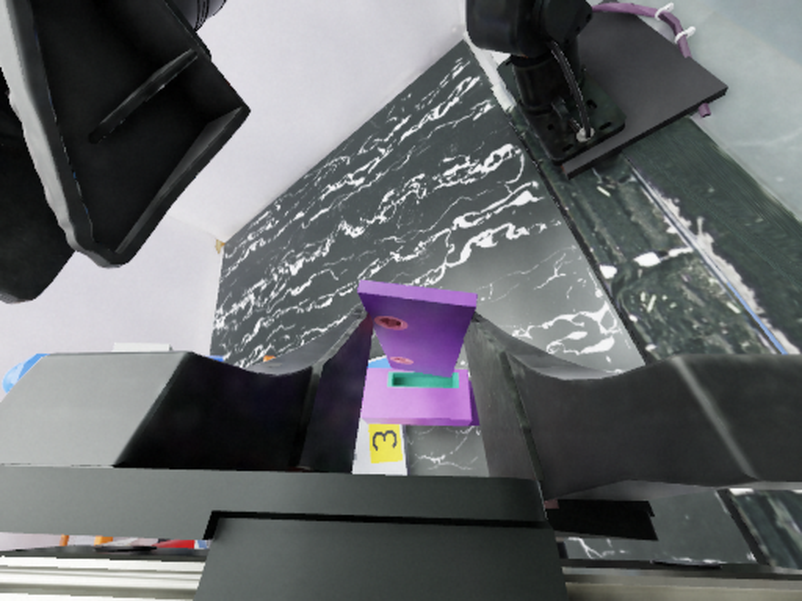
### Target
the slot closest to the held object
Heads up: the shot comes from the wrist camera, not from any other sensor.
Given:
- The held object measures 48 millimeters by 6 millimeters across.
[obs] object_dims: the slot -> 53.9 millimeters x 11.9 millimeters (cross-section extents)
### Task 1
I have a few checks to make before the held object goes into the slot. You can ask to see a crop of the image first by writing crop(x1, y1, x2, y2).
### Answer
crop(320, 180, 530, 390)
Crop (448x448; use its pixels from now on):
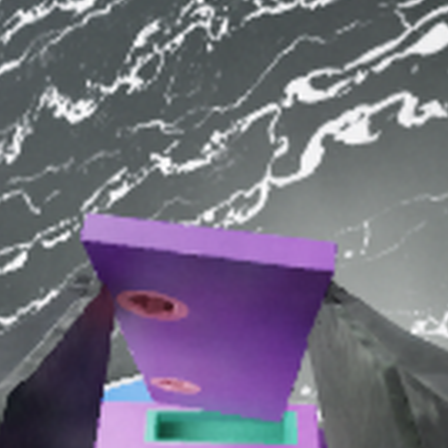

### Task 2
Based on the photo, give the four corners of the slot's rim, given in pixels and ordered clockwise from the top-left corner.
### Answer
[155, 411], [286, 413], [288, 442], [154, 440]

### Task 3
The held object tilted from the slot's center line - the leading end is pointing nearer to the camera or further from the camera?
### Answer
further

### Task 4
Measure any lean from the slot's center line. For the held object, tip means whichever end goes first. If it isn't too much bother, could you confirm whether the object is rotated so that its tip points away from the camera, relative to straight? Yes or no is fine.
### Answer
Yes

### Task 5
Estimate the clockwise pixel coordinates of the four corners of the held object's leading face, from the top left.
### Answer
[155, 386], [282, 406], [280, 422], [152, 402]

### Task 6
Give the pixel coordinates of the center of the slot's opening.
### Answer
[220, 426]

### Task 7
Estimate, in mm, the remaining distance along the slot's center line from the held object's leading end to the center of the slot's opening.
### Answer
Hard to tell from this far: about 13 to 41 mm. A closer look would help.

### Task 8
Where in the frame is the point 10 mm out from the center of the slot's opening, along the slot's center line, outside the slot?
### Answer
[220, 419]

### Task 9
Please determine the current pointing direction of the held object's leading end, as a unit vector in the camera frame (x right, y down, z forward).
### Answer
[0.08, 0.45, 0.89]

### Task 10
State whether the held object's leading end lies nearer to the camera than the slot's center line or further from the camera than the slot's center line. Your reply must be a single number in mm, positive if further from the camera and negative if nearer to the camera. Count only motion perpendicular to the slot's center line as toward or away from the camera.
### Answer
0

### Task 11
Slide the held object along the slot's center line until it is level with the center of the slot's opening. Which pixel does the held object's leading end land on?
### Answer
[218, 426]

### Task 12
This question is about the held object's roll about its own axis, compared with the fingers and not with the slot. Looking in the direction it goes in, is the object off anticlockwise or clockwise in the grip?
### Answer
clockwise

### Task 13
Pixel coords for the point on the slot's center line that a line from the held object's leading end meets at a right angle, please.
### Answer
[219, 404]

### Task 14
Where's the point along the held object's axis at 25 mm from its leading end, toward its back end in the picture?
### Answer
[215, 386]

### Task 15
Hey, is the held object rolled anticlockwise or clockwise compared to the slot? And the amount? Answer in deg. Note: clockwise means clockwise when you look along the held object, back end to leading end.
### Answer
clockwise, 8.4°

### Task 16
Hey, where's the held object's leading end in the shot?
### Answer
[216, 404]
